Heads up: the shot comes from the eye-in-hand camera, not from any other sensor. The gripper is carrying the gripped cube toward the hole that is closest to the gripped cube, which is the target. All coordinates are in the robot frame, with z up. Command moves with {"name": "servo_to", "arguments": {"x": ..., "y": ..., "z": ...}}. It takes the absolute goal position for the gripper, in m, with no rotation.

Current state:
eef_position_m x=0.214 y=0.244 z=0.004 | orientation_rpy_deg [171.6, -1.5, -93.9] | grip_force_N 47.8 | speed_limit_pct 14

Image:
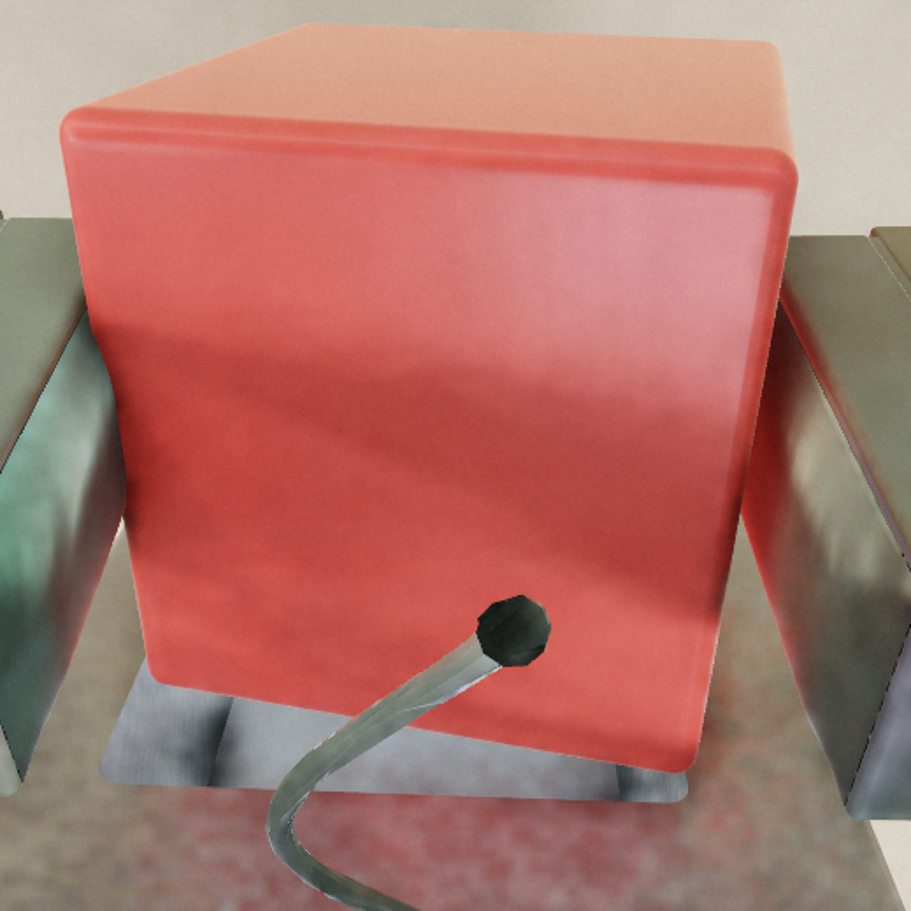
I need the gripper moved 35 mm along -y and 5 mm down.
{"name": "servo_to", "arguments": {"x": 0.214, "y": 0.209, "z": -0.001}}
